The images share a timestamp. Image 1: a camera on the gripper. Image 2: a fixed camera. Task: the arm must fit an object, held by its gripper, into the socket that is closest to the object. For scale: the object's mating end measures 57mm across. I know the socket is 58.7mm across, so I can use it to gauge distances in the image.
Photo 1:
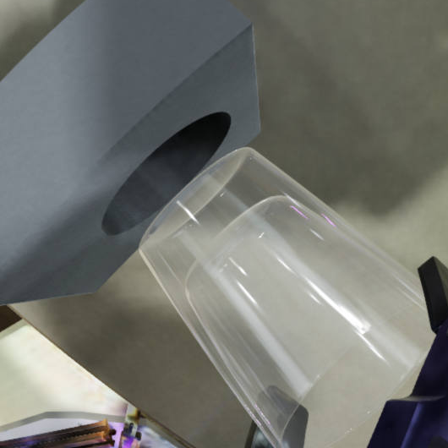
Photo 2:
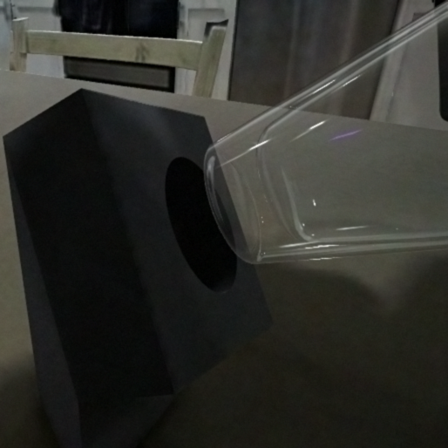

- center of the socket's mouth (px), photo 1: (167, 175)
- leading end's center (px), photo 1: (194, 199)
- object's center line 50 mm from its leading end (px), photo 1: (297, 309)
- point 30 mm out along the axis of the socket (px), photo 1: (227, 238)
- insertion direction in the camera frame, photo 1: [-0.69, -0.72, -0.06]
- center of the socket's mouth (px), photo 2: (203, 223)
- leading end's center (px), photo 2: (233, 203)
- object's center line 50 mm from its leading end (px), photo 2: (383, 154)
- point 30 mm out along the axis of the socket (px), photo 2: (279, 198)
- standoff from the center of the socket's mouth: 13 mm
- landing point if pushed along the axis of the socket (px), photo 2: (201, 213)
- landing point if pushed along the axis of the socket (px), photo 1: (167, 171)
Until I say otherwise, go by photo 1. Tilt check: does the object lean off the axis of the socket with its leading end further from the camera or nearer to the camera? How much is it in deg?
nearer, 1°
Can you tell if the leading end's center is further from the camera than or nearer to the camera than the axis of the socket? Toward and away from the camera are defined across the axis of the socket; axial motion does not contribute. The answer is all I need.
nearer
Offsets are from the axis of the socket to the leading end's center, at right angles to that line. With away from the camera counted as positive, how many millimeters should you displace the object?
4 mm
